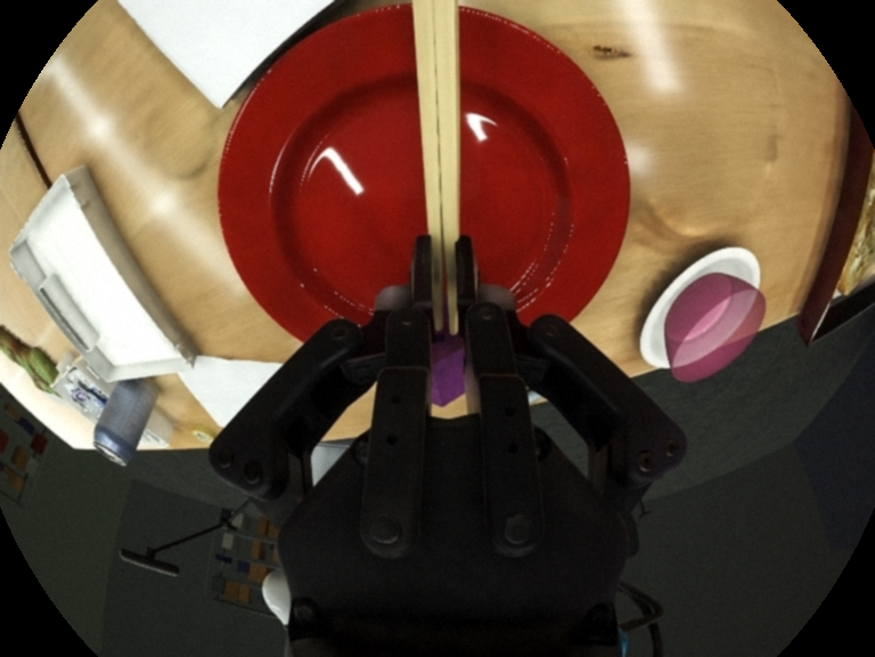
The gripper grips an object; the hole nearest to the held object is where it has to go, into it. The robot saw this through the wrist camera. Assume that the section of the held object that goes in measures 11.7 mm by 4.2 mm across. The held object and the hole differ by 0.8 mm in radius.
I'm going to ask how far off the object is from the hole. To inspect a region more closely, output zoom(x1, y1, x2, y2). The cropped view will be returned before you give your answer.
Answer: zoom(390, 260, 510, 380)
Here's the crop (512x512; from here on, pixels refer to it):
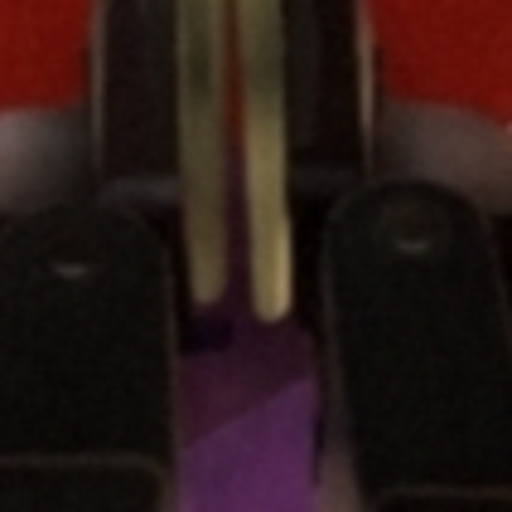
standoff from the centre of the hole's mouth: 3.7 mm

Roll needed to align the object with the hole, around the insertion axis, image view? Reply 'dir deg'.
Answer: ccw 26.0

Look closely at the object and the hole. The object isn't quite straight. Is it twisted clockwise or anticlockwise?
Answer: clockwise
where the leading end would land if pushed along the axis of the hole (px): (243, 321)
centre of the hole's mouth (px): (176, 337)
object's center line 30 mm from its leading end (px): (234, 87)

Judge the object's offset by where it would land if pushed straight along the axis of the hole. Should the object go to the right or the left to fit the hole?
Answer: It should go to the left.

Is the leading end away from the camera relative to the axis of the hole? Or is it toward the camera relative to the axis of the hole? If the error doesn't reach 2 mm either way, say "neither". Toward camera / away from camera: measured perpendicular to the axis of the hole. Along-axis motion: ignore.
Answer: neither
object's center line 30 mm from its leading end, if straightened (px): (204, 86)
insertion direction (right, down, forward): [0.13, 0.70, 0.70]
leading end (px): (239, 299)
